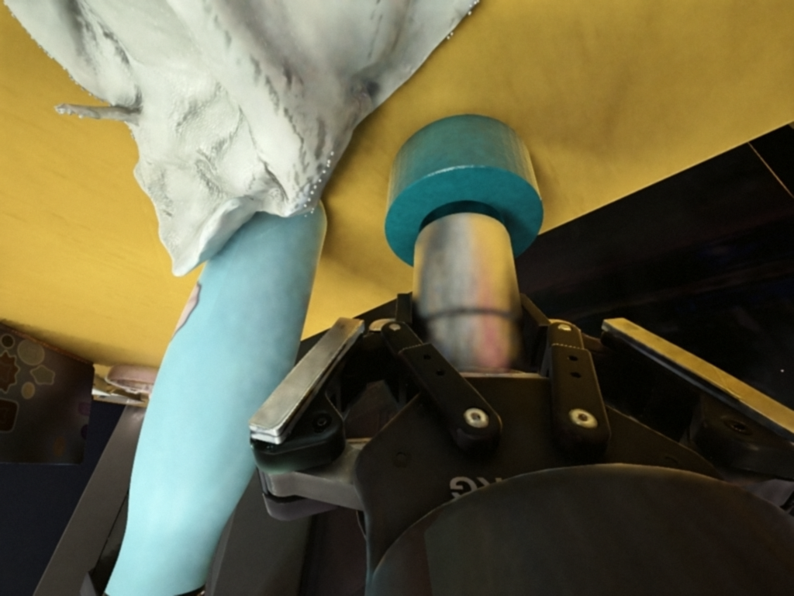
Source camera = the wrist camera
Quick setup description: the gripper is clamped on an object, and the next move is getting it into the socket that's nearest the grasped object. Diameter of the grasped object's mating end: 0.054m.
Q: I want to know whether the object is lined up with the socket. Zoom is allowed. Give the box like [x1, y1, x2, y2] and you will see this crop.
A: [300, 150, 610, 460]
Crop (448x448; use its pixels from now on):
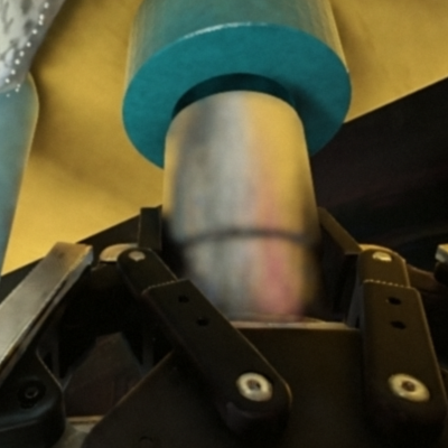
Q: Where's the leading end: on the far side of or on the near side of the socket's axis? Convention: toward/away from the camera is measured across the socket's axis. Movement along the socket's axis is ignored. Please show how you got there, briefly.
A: Leading end at (231, 130), socket at (231, 120)
Gap along the axis ≈ 18.1 mm
Pushed straight in, it lands at (229, 98)
Its miss has a component of 22.5 px to the near side
Scale that way ≈ 1.61 px/mm
Offset = 22.5 / 1.61 = 14.0 mm
Answer: Near side
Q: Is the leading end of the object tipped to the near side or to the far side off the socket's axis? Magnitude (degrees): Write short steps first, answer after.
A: If it were straight, the object would be seen about 49° from end-on
It's seen about 53° from end-on
Its rear end leans 53 - 49 = 4° to the far side, so its leading end points to the near side
Answer: 4° to the near side
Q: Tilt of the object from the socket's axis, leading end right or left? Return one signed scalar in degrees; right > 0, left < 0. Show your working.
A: Leading end at (231, 130)
50 mm back along its center line: (238, 244)
If it were straight, that would be at (239, 240)
The difference has a component of 1.6 px left
At about 2.93 px/mm, that's 1.6 / 2.93 = 0.5 mm
Its rear end leans asin(0.5 / 50) = 1° that way, so its leading end points right
Answer: 1
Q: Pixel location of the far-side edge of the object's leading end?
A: (234, 163)
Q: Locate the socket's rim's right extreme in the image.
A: (295, 113)
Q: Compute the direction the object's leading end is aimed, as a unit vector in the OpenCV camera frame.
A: [0.05, -0.89, 0.45]
